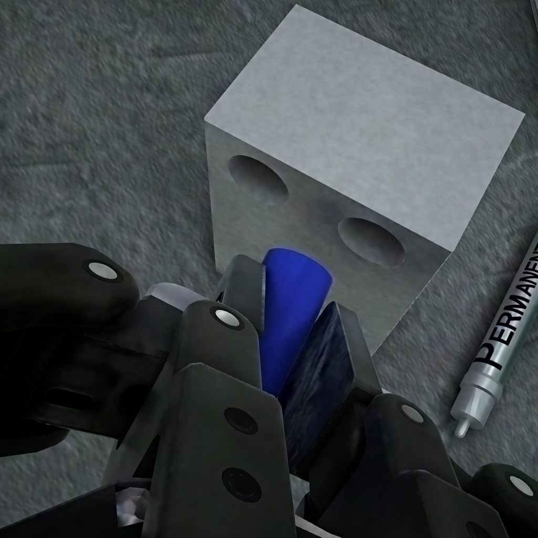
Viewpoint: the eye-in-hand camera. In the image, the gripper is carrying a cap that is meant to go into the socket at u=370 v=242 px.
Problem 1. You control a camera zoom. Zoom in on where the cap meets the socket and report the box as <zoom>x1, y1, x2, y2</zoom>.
<zoom>190, 50, 510, 370</zoom>
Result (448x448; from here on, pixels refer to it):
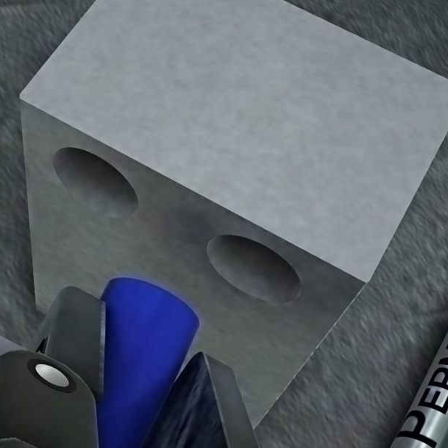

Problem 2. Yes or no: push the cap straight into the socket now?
No. Swing the cap's tail end 6° to the left and 4° nearer to the camera, pivoting on its leading end. Move the cap 11 mm to the right and 3 mm further from the camera. Then push it straight in.
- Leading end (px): (154, 302)
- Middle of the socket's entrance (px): (253, 269)
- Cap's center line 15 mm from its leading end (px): (115, 382)
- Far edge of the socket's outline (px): (239, 289)
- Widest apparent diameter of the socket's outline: 105 px
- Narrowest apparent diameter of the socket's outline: 50 px
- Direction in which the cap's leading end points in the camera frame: [0.43, -0.85, 0.30]
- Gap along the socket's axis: 16 mm
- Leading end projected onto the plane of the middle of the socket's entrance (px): (200, 230)
